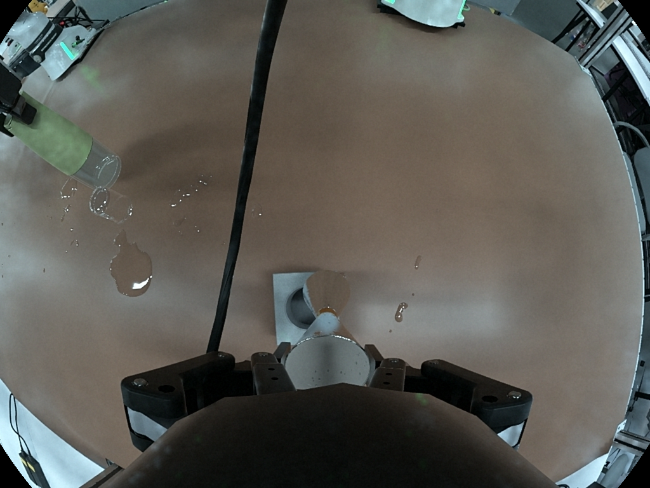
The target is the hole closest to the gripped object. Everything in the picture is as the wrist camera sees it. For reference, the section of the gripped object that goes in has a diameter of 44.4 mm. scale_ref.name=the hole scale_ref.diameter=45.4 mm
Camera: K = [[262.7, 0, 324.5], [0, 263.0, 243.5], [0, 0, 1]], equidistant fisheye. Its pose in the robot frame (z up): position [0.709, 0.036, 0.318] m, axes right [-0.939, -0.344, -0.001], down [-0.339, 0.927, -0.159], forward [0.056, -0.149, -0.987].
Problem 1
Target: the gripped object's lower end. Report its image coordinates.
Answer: [326, 292]
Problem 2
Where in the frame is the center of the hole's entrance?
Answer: [307, 308]
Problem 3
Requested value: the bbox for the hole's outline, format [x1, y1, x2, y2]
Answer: [285, 286, 329, 329]
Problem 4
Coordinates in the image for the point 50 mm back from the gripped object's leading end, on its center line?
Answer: [326, 316]
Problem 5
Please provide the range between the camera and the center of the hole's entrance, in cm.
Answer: 27.7 cm
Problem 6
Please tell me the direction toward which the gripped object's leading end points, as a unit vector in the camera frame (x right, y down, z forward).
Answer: [0.00, -0.20, 0.98]
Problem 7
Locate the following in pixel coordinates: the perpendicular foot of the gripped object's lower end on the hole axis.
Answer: [305, 310]
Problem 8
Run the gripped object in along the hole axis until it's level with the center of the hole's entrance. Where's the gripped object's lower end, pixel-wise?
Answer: [326, 291]
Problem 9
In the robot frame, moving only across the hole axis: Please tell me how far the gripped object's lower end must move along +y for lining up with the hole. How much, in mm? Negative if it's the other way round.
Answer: +23
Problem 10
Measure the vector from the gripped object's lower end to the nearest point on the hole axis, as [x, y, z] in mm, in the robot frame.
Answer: [12.6, 23.2, 0.0]
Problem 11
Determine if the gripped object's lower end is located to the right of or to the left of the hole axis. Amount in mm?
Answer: Right, 20 mm
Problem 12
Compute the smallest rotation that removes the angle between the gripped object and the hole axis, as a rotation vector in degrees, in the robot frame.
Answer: [19, 7, 0]
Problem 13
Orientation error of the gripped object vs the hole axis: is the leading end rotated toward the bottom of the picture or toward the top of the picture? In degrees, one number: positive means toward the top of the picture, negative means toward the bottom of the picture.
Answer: +21
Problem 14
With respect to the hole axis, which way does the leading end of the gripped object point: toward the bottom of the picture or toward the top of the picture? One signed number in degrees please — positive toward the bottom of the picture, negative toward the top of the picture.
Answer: -21
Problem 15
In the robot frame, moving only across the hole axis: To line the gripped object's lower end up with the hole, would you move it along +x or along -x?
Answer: +x
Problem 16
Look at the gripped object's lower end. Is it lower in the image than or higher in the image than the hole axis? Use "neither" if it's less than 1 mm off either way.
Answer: Higher
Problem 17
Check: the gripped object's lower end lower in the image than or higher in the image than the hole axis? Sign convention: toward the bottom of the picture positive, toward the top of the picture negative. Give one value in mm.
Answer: -17
